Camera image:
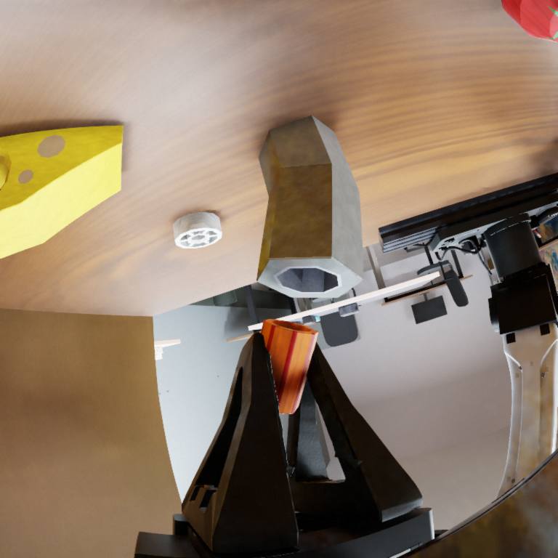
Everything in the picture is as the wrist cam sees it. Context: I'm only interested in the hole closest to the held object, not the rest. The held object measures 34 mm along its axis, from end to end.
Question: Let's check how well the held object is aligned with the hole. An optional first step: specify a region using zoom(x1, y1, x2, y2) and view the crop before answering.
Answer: zoom(170, 210, 360, 400)
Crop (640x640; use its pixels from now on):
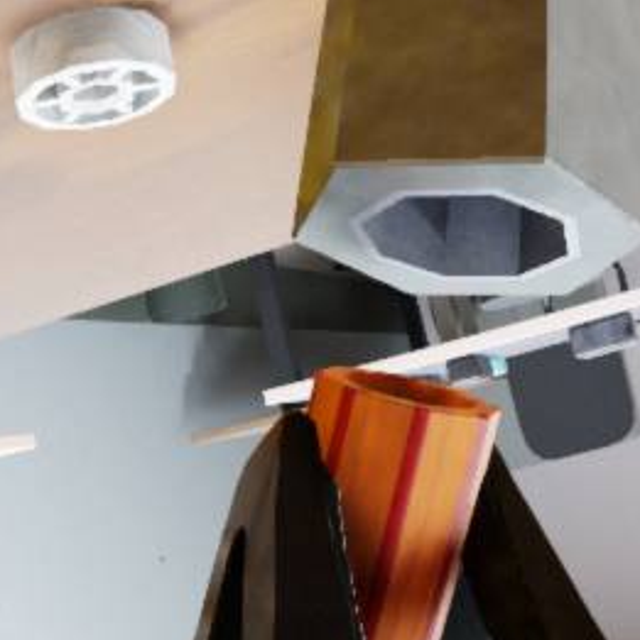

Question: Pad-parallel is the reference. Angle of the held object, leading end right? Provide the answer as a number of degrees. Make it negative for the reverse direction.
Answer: 0

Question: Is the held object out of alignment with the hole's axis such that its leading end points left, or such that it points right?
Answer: right

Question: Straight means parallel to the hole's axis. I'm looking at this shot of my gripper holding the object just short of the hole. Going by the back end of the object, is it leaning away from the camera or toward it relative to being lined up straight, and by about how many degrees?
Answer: Away from the camera, 23°

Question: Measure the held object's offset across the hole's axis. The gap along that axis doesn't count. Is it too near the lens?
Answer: No

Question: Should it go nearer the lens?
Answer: Yes
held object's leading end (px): (410, 389)
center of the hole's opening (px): (466, 239)
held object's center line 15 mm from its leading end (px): (381, 508)
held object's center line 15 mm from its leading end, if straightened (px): (398, 515)
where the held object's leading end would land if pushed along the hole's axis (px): (421, 269)
